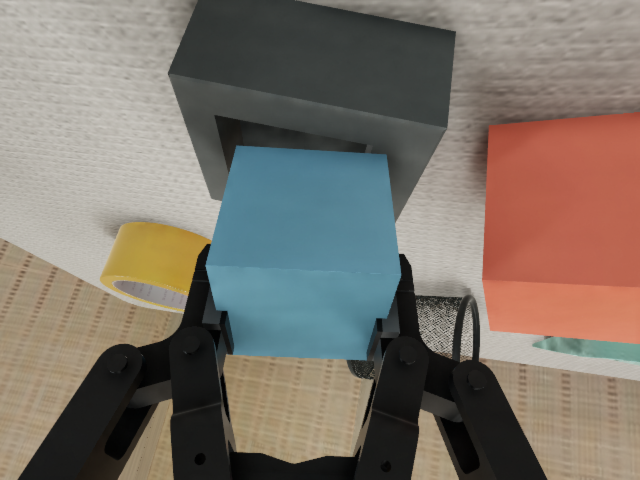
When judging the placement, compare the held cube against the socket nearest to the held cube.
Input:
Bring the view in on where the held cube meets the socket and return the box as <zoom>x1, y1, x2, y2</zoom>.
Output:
<zoom>150, 70, 500, 420</zoom>
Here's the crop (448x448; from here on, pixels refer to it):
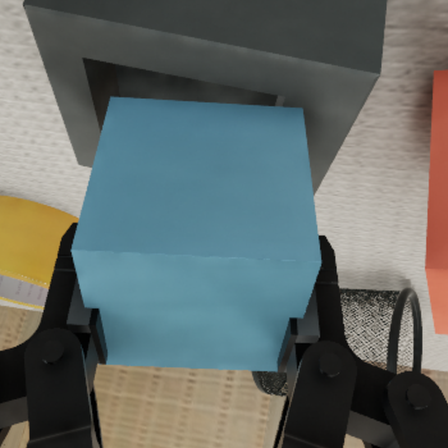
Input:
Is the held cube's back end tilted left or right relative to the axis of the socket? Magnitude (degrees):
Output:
right, 5.9 deg
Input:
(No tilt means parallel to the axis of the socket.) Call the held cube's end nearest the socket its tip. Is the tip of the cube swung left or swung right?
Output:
It's swung left.
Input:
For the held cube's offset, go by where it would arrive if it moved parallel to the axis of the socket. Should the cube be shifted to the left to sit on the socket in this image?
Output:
Yes
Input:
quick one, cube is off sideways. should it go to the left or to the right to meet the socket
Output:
to the left
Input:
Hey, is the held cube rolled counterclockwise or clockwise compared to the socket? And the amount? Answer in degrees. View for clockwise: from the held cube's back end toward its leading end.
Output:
counterclockwise, 2.6 deg
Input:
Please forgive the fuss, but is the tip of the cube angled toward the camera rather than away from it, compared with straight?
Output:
No
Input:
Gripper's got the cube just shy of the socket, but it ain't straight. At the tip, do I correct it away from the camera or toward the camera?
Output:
Toward
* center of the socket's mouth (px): [182, 131]
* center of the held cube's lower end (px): [203, 171]
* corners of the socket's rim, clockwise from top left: [82, 56], [285, 97], [257, 187], [106, 157]
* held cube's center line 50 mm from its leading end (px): [194, 321]
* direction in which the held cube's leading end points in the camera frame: [0.02, -0.76, 0.65]
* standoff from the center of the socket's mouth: 12 mm
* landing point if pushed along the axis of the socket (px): [211, 135]
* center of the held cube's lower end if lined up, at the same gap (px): [174, 166]
